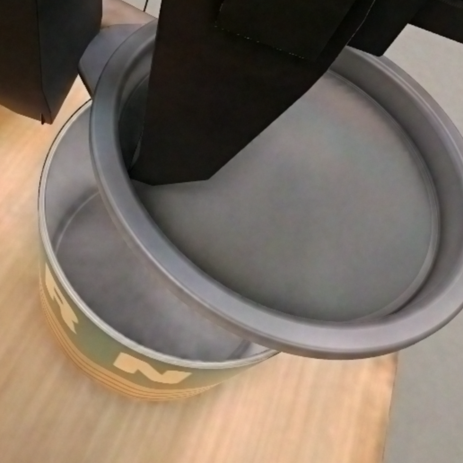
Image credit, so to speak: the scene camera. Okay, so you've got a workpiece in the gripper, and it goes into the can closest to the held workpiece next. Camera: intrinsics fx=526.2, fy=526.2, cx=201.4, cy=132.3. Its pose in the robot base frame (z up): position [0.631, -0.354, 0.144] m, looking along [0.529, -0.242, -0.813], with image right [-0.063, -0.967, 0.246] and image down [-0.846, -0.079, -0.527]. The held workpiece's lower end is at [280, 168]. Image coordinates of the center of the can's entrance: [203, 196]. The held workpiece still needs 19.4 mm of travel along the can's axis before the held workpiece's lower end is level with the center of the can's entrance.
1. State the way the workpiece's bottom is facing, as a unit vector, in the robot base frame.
[-0.11, 0.02, -0.99]
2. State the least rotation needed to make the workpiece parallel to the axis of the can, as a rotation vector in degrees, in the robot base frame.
[-1, -6, 0]
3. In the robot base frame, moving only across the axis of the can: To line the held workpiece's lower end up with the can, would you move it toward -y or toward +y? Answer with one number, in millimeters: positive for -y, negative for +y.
-9
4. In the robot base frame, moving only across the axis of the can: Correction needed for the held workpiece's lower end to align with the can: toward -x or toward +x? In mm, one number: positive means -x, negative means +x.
-3
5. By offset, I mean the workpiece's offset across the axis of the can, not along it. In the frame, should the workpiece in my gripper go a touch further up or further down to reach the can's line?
up
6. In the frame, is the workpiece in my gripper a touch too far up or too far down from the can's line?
down
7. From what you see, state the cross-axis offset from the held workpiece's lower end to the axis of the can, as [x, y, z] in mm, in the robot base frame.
[3.2, 8.5, 0.0]
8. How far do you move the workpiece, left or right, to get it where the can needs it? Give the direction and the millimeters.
9 mm left
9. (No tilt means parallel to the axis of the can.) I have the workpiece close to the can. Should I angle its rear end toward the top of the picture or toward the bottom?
Bottom
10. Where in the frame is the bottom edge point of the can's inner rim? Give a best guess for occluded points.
[204, 361]
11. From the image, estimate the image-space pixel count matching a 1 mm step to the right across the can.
4.8
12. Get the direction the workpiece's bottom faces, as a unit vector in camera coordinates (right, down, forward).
[-0.26, 0.61, 0.75]
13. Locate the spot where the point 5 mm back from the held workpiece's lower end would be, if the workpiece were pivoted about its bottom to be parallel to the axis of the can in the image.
[291, 153]
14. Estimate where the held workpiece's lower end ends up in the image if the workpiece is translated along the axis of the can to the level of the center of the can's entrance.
[245, 213]
